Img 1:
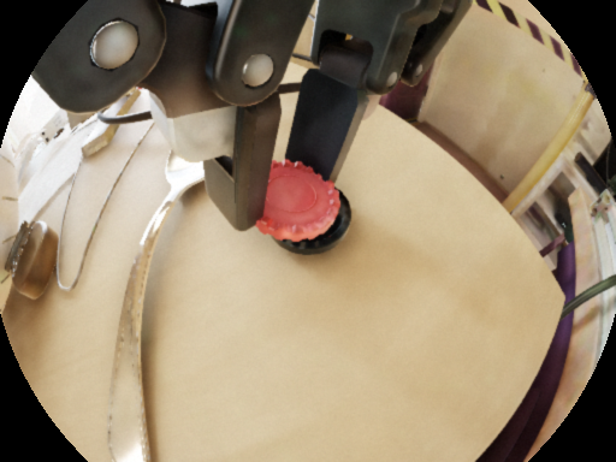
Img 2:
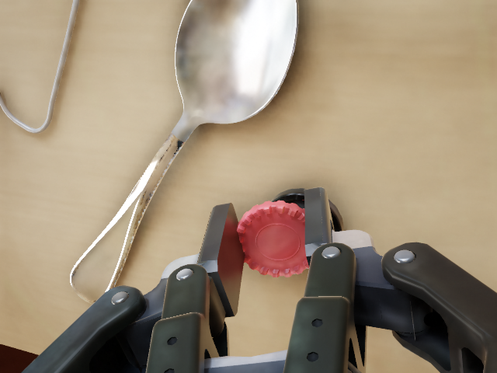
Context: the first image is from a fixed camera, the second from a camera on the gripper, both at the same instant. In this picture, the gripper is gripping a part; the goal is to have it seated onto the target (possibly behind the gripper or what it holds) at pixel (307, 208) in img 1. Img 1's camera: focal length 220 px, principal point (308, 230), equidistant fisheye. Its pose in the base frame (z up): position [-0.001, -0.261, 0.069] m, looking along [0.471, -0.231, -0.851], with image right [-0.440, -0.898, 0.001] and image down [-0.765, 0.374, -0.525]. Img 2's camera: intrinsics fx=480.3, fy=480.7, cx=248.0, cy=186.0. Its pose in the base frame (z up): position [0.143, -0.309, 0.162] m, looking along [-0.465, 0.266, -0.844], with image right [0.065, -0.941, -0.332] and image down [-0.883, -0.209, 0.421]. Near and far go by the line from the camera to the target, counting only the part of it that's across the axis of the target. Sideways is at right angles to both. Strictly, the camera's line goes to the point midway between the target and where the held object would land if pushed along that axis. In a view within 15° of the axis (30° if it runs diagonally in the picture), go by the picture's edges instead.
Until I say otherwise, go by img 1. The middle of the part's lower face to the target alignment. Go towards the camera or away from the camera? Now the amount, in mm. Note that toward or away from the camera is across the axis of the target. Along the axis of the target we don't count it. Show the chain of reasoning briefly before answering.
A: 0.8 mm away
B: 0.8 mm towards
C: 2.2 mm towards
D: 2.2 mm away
Img 1: leading end at (289, 201), target at (307, 208)
Img 2: leading end at (278, 236), target at (300, 231)
Let g be the gap along the axis, d the offset away from img 1's camera, and s the offset to the right in img 1
s ≈ -6.3 mm
In img 1 it looks 2.5 mm out along the axis: 0.61 g + 0.79 d + 0.05 s = 2.5
In img 2 it looks 5.3 mm out along the axis: 0.55 g - 0.83 d + 0.11 s = 5.3
Solving: g = 7.5 mm, d = -2.2 mm
=> D
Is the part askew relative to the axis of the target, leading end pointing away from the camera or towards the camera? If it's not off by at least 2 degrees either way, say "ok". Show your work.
If it were straight, the part would be seen about 40° from end-on
It's seen about 44° from end-on
Its rear end leans 44 - 40 = 4° away from the camera, so its leading end points towards the camera
=> Towards
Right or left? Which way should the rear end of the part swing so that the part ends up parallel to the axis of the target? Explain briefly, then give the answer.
Leading end at (289, 201)
10 mm back along its center line: (294, 178)
If it were straight, that would be at (286, 179)
The difference has a component of 7.6 px right
At about 3.42 px/mm, that's 7.6 / 3.42 = 2.2 mm
Its rear end leans asin(2.2 / 10) = 13° that way, so its leading end points left
=> Left
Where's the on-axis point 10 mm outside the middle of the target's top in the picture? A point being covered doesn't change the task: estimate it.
(308, 190)
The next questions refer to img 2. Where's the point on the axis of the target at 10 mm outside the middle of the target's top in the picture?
(293, 244)
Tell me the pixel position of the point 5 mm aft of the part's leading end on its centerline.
(277, 243)
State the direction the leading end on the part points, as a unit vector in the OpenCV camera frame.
[0.11, -0.48, 0.87]
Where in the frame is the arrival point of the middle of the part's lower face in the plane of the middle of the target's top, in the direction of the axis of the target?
(283, 226)
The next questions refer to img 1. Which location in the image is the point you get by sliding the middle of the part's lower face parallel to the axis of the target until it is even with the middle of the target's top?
(290, 214)
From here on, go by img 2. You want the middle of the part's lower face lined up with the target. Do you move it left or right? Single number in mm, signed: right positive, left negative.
6.5
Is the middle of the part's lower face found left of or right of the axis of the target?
Left
